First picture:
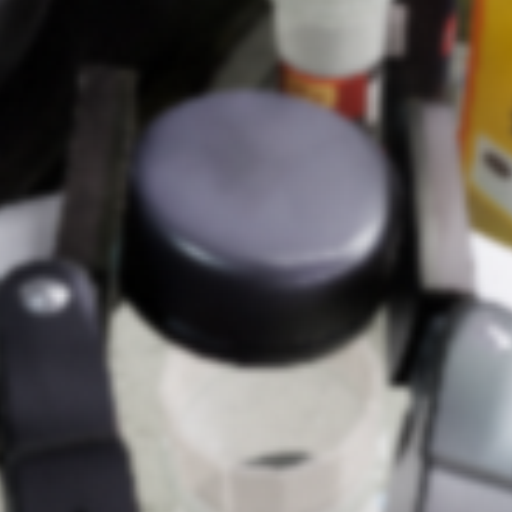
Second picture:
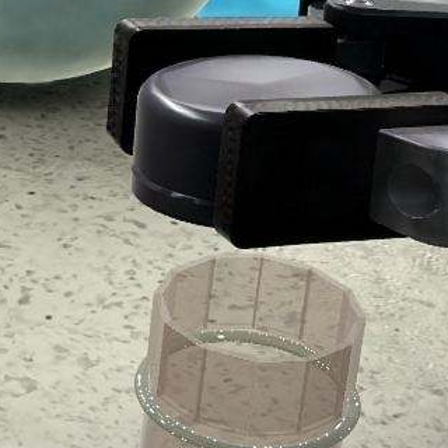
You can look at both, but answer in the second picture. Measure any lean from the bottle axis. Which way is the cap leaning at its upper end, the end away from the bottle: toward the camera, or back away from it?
Back away from it

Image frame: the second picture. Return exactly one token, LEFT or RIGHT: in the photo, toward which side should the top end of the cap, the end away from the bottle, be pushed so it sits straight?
RIGHT

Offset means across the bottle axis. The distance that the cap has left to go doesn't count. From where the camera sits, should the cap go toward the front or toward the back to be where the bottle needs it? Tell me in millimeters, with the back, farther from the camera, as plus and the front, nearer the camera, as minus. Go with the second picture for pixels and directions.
+4.1 mm

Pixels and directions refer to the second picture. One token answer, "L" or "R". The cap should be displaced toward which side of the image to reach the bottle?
R

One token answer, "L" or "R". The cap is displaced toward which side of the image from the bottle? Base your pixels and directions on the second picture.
L

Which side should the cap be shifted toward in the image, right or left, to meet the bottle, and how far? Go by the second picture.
Right, 2.8 mm
